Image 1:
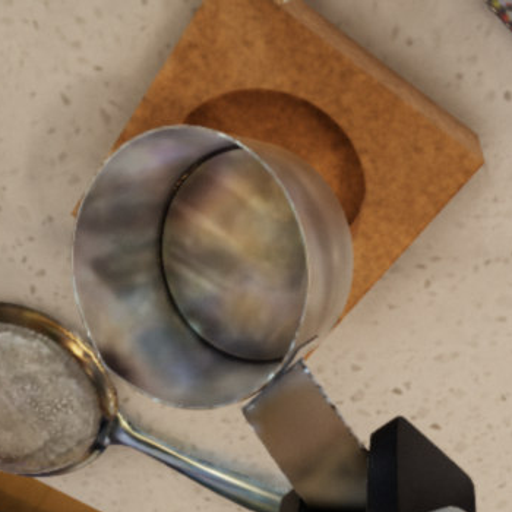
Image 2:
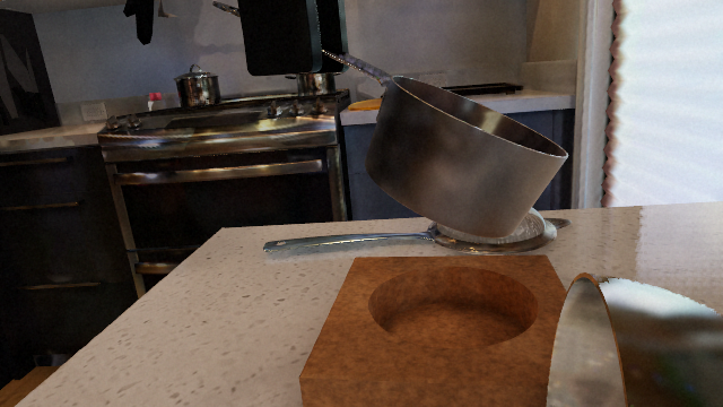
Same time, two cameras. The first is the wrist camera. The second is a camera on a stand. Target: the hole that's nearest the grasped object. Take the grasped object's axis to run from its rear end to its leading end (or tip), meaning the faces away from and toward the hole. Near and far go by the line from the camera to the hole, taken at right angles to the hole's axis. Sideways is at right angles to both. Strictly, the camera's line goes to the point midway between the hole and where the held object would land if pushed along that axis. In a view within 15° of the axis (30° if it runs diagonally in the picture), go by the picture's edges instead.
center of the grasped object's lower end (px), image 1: [250, 255]
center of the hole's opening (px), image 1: [262, 192]
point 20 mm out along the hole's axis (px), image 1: [249, 223]
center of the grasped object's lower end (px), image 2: [438, 193]
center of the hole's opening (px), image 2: [450, 300]
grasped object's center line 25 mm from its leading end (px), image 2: [474, 121]
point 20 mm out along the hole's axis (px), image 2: [448, 246]
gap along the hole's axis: 39.2 mm
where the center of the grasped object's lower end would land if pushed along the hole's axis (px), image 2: [442, 304]
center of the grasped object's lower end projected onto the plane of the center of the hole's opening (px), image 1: [275, 189]

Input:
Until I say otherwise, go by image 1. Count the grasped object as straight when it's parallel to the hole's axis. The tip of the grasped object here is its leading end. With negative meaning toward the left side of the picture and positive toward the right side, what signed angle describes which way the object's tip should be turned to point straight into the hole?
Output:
-25°

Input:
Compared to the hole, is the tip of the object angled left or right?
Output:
Right.

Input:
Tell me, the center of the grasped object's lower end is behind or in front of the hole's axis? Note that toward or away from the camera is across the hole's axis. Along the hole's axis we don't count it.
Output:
in front

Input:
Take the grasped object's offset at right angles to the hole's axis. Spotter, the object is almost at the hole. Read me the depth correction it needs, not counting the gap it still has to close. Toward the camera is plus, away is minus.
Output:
-2.4 mm

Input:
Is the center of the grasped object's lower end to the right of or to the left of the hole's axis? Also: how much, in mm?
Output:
right, 3.1 mm

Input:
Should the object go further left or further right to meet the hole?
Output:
left

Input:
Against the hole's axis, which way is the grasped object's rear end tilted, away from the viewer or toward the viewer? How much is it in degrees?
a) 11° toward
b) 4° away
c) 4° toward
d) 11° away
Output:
a

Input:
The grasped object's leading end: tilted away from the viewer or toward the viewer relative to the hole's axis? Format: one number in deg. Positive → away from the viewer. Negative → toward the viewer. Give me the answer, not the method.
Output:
11

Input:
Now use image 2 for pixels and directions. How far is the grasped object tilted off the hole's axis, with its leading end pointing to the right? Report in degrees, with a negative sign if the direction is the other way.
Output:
-27

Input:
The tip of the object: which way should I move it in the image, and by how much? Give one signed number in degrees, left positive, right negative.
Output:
-27°
